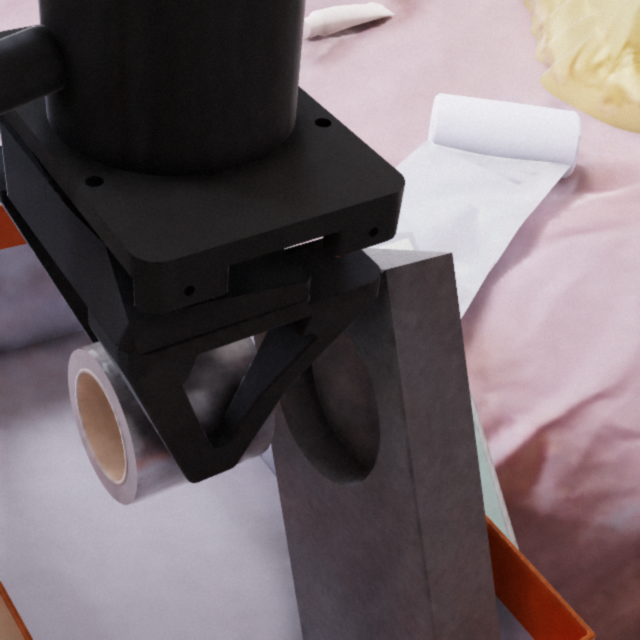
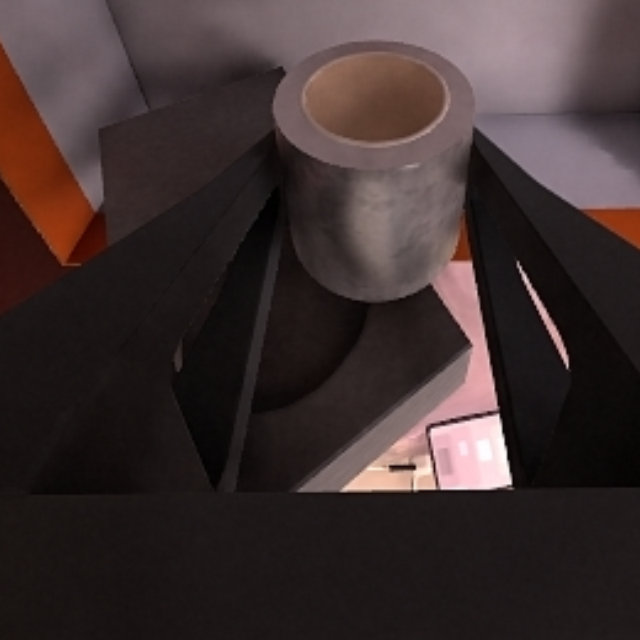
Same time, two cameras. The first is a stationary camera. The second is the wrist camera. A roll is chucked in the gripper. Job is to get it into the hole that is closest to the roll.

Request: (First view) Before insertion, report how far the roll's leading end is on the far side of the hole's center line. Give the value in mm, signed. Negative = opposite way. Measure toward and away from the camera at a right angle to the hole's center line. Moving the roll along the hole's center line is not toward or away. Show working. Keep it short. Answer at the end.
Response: The first view: leading end at (235, 381), hole at (323, 396)
The second view: leading end at (376, 216), hole at (274, 285)
Let g be the gap along the axis, d the offset away from the first view's camera, and s the offset downward in the first view
s ≈ -11.7 mm
In the first view it looks 23.4 mm out along the axis: 0.86 g + 0.5 d + 0.01 s = 23.4
In the second view it looks 29.5 mm across the axis (right is positive): 0.92 d - 0.39 s = 29.5
Solving: g = 11.6 mm, d = 27.1 mm
So: 27.1

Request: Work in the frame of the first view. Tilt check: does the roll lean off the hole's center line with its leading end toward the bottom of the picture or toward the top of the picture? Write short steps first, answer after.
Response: Leading end at (235, 381)
30 mm back along its center line: (142, 412)
If it were straight, that would be at (143, 408)
The difference has a component of 3.8 px toward the bottom of the picture
At about 3.56 px/mm, that's 3.8 / 3.56 = 1.1 mm
Its rear end leans asin(1.1 / 30) = 2° that way, so its leading end points toward the top of the picture
So: up

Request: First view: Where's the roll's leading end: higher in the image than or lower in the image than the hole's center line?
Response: higher

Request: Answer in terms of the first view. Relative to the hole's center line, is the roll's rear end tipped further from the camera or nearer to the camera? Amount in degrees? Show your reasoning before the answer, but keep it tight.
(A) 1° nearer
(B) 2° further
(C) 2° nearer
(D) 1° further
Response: Leading end at (235, 381)
30 mm back along its center line: (142, 412)
If it were straight, that would be at (143, 408)
The difference has a component of 1.6 px further from the camera
At about 1.32 px/mm, that's 1.6 / 1.32 = 1.2 mm
Its rear end leans asin(1.2 / 30) = 2° that way, so its leading end points nearer to the camera
So: B
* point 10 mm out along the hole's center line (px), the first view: (293, 406)
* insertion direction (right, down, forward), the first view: [0.82, -0.23, 0.52]
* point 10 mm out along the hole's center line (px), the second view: (269, 264)
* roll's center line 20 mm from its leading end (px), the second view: (375, 163)
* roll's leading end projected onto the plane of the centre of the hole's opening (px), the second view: (376, 240)
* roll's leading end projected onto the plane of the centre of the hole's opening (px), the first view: (268, 371)
